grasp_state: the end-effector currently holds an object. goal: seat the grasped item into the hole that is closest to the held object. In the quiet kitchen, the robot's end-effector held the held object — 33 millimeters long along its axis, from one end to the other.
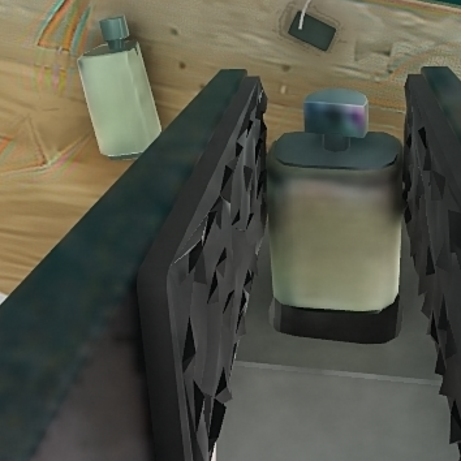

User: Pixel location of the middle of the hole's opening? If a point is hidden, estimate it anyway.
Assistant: (336, 312)

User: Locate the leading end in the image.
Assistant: (336, 291)

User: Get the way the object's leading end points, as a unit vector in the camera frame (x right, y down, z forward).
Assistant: [0.01, 0.92, 0.40]

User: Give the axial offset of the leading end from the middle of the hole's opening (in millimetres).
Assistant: 2 mm

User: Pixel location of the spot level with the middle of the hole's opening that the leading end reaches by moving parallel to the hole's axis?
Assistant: (335, 304)

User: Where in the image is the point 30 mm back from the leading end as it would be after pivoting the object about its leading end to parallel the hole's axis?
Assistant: (349, 115)

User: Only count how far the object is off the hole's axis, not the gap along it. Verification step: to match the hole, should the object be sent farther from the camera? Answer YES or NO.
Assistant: NO

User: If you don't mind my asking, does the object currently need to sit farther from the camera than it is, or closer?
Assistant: closer

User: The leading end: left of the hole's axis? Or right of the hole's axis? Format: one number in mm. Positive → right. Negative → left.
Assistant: 0

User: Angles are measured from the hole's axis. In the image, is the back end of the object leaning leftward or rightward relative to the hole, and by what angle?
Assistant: Leftward, 4°

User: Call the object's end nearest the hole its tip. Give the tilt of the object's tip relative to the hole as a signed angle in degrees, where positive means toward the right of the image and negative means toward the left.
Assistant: +4°

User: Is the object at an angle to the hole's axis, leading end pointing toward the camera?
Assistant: no

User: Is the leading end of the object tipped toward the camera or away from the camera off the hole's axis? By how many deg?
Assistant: away, 6°

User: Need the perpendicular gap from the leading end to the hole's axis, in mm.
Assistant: 2 mm
